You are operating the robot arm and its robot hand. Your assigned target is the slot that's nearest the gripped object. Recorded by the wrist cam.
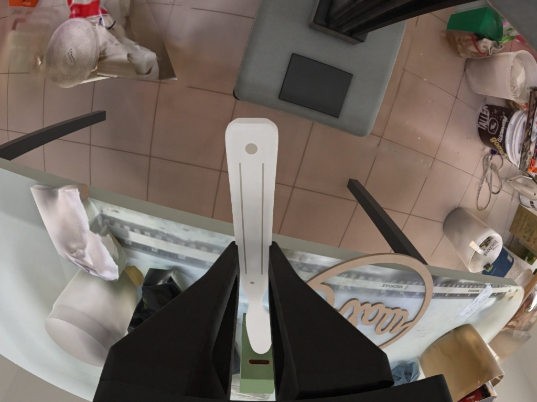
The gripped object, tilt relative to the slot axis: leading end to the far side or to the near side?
far side
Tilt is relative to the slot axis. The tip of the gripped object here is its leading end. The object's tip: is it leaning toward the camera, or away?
away
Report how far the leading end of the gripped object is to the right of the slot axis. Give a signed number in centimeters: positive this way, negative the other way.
-0.01
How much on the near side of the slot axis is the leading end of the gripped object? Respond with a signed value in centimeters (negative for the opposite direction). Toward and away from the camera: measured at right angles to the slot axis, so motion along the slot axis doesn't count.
0.00
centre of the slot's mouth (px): (259, 361)
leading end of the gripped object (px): (260, 353)
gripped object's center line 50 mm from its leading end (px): (260, 330)
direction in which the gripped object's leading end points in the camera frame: [-0.02, 0.78, 0.62]
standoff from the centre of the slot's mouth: 1.58 cm
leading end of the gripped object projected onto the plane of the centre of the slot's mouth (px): (259, 362)
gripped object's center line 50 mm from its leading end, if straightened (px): (267, 317)
